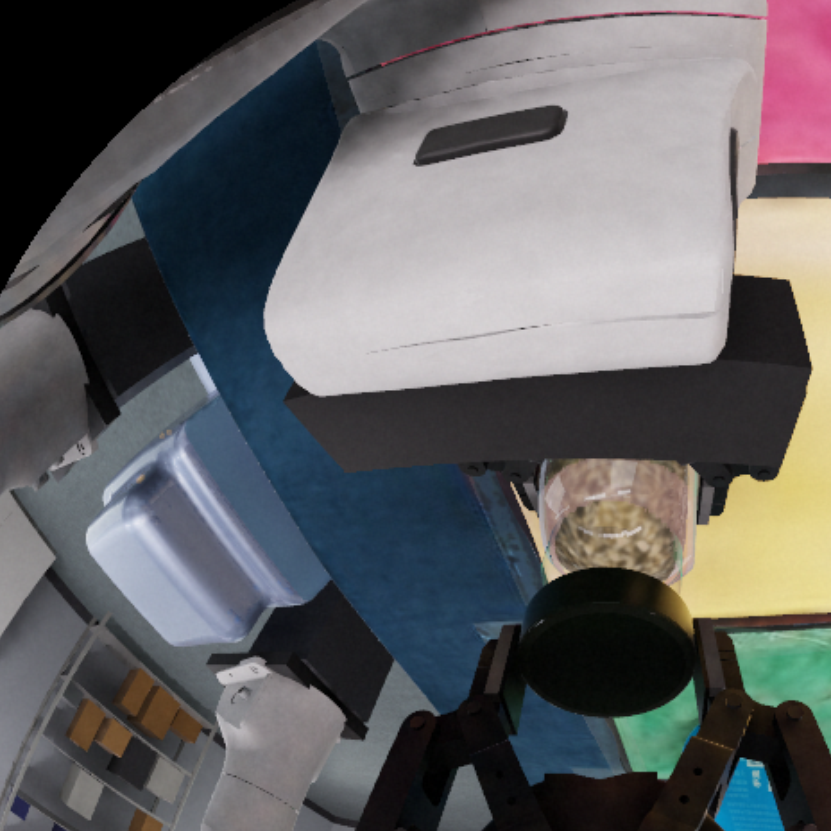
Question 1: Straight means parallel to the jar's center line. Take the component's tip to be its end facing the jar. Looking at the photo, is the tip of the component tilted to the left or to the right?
To the left.

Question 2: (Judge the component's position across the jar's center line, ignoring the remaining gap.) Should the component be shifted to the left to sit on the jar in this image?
Yes

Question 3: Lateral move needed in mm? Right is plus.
-2.4 mm

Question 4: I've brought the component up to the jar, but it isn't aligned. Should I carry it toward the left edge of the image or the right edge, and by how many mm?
The left edge, 2.4 mm

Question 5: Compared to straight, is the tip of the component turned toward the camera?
No

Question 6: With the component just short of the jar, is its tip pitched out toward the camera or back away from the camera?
Back away from the camera

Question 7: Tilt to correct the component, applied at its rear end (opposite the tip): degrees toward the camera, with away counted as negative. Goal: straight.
-4.4°
